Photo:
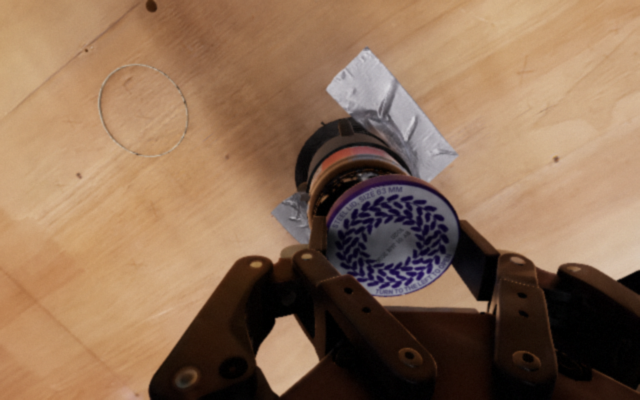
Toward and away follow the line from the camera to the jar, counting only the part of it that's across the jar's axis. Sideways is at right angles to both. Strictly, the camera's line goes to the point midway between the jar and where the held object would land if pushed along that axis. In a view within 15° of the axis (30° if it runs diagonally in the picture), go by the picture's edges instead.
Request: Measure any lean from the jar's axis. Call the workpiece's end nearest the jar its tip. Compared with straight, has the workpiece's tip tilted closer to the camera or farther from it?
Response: Closer to the camera.
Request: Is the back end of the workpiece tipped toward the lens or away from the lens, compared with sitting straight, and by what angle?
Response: Away from the lens, 9°
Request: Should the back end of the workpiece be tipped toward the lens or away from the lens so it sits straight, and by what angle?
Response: Toward the lens, 9°
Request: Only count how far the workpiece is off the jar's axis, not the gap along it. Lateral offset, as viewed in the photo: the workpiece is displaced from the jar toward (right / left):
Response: Right
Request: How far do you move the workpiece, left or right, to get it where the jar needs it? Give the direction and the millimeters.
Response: 7.9 mm left
